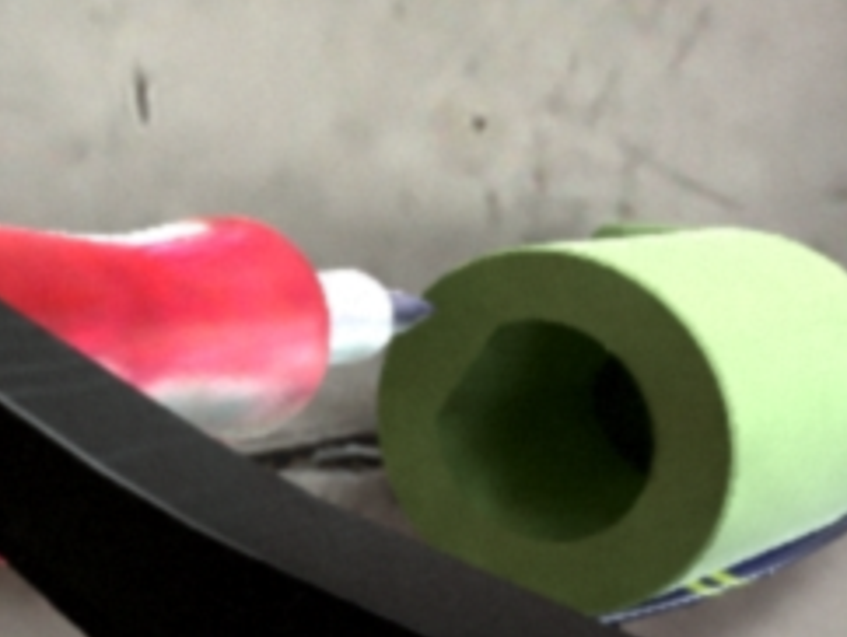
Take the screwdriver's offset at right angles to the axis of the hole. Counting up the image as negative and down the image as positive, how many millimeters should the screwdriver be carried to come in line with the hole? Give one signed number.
+13 mm
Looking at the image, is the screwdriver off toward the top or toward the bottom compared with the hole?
It's off toward the top of the image.
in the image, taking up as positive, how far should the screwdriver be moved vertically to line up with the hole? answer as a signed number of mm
-13 mm
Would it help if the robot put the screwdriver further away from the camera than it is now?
No
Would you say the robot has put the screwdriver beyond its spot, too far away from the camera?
Yes
